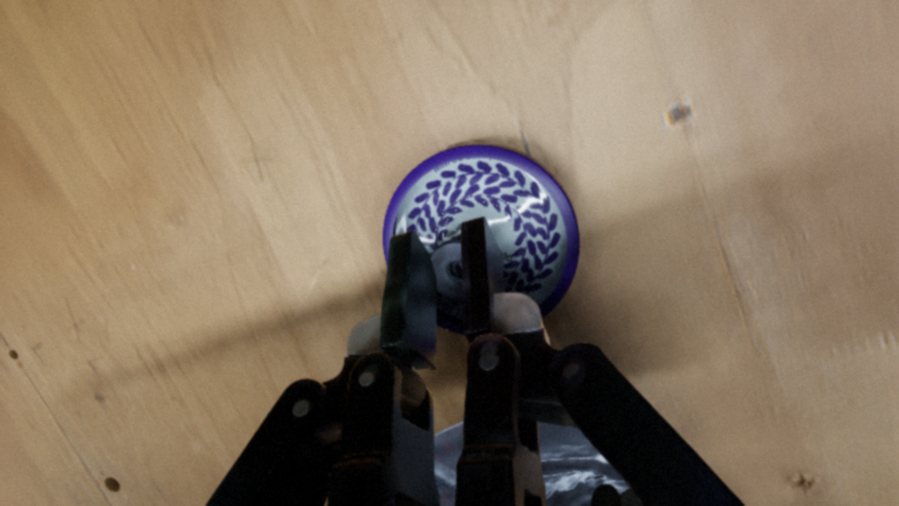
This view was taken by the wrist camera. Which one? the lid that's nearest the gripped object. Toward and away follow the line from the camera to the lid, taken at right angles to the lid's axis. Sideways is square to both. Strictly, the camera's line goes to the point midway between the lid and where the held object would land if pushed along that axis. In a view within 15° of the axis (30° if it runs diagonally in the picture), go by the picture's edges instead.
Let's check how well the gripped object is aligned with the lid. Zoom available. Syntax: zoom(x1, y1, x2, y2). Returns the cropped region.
zoom(310, 120, 650, 460)
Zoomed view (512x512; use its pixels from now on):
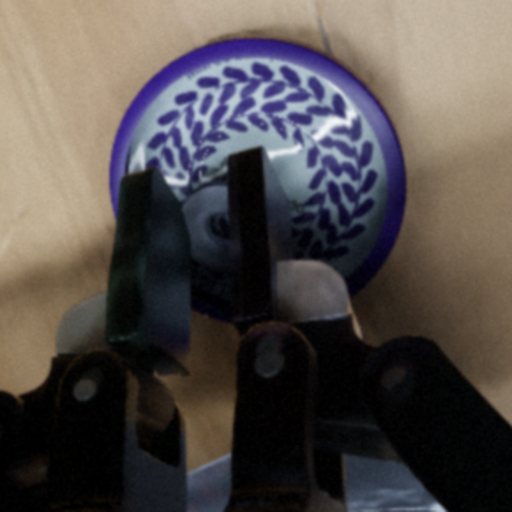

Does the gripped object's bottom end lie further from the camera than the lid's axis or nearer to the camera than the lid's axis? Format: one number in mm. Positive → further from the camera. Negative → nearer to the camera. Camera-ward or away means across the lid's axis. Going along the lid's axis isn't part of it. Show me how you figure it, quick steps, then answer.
Leading end at x=225, y=224, lid at x=251, y=191
Gap along the axis ≈ 4.4 mm
Pushed straight in, it lands at x=228, y=219
Its miss has a component of 35.3 px further from the camera
Scale that way ≈ 4.28 px/mm
Offset = 35.3 / 4.28 = 8.2 mm
=> 8.2

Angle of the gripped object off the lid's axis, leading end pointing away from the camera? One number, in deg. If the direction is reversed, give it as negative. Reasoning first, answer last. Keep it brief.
Leading end at x=225, y=224
10 mm back along its center line: x=216, y=242
If it were straight, that would be at x=217, y=239
The difference has a component of 2.9 px further from the camera
At about 4.54 px/mm, that's 2.9 / 4.54 = 0.6 mm
Its tail end leans asin(0.6 / 10) = 3° that way, so its leading end points nearer to the camera
=> -3

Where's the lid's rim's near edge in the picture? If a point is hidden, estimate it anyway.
x=315, y=72

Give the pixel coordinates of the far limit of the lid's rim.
x=194, y=296

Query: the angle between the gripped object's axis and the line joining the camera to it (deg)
24 deg

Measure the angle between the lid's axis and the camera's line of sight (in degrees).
17 deg

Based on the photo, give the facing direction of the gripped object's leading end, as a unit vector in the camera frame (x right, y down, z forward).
[0.20, -0.33, 0.92]

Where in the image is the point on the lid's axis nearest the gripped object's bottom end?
x=248, y=196
